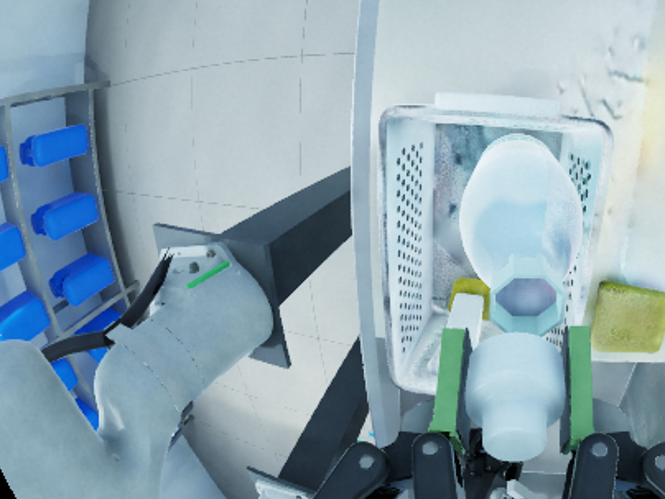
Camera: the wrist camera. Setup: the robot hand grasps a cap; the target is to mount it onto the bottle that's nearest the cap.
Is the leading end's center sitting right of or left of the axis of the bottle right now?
left

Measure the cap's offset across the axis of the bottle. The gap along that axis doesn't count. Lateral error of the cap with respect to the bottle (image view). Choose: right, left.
Left

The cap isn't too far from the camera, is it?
Yes, it is.

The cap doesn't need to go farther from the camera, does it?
No, it doesn't.

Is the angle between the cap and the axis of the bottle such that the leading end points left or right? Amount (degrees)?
0°

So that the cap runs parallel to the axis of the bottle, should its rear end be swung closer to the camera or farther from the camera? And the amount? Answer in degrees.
3° closer

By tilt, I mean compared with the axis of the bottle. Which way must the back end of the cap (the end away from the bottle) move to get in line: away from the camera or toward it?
Toward it

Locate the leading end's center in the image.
(515, 366)

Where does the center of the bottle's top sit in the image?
(527, 308)

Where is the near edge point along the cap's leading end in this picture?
(514, 330)

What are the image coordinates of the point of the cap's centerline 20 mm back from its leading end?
(515, 407)

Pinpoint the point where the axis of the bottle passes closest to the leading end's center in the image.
(528, 324)

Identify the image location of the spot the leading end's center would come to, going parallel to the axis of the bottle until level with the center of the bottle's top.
(515, 349)

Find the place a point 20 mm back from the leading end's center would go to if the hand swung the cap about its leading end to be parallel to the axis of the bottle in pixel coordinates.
(515, 405)
